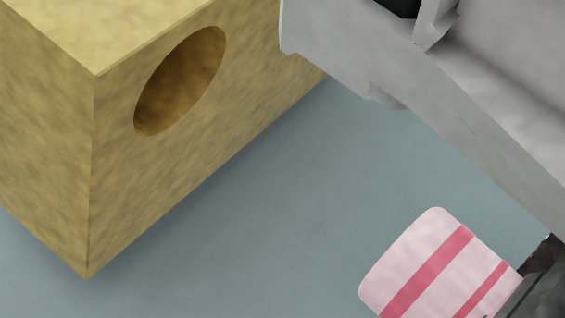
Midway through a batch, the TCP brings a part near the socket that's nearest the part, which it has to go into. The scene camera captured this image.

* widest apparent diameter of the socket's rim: 134 px
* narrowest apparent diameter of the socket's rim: 52 px
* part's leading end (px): [395, 247]
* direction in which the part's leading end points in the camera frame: [-0.71, -0.65, 0.26]
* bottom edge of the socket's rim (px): [139, 135]
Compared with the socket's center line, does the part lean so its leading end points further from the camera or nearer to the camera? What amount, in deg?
further, 1°
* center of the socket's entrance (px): [181, 82]
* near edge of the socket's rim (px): [158, 64]
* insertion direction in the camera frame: [-0.77, -0.60, 0.24]
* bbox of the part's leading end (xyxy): [354, 203, 434, 291]
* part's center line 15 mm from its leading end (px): [438, 287]
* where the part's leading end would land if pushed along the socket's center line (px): [181, 81]
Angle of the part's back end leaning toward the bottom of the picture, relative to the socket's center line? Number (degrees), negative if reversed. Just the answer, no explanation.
4
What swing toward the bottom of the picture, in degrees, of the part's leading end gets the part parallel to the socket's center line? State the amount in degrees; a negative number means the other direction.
4
